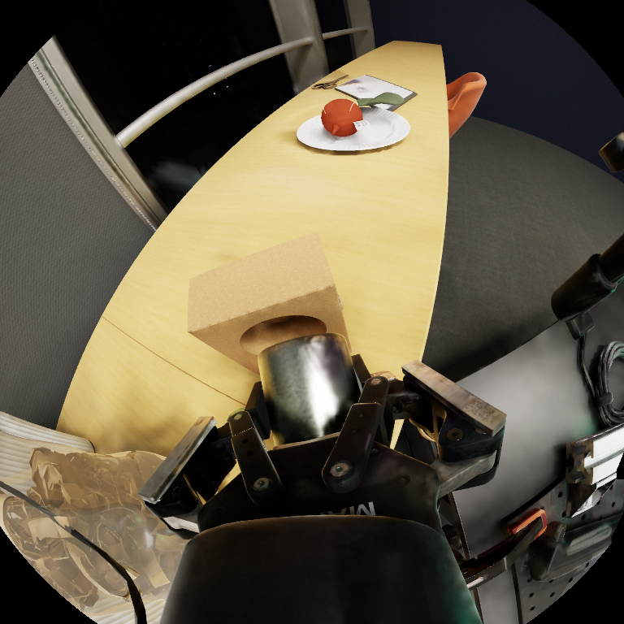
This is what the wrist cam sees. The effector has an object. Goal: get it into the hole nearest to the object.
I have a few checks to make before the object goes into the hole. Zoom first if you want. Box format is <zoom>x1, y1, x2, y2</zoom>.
<zoom>210, 200, 460, 450</zoom>
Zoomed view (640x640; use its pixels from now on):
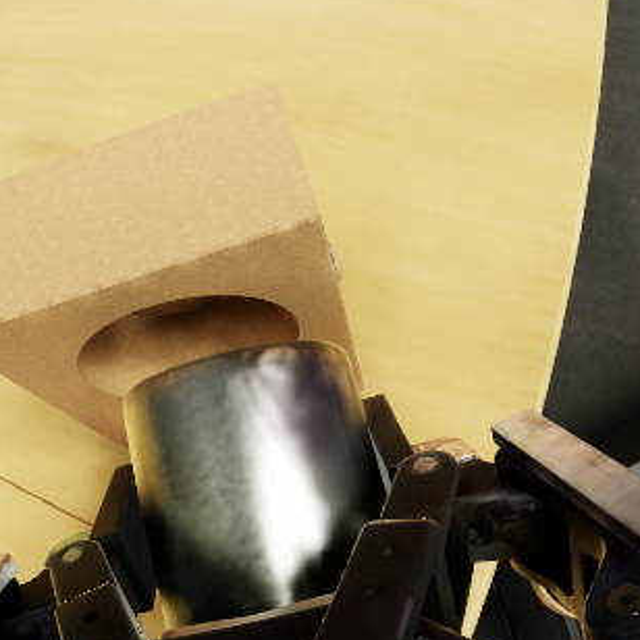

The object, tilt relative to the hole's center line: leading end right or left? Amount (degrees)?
Left, 1°

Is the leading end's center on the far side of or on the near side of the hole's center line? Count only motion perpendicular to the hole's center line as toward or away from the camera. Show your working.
Leading end at (233, 374), hole at (189, 354)
Gap along the axis ≈ 10.9 mm
Pushed straight in, it lands at (225, 335)
Its miss has a component of 11.4 px to the near side
Scale that way ≈ 1.63 px/mm
Offset = 11.4 / 1.63 = 7.0 mm
Answer: Near side

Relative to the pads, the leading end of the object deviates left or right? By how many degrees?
Right, 1°

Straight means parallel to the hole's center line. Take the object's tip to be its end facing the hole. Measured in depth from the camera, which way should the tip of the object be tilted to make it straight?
Away from the camera

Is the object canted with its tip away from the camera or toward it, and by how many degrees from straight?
Tip toward the camera, 11°

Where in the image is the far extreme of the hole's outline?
(200, 393)

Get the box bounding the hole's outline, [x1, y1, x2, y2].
[77, 295, 298, 398]

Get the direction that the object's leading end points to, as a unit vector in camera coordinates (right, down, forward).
[-0.23, -0.92, 0.31]

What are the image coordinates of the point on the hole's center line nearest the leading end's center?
(197, 392)
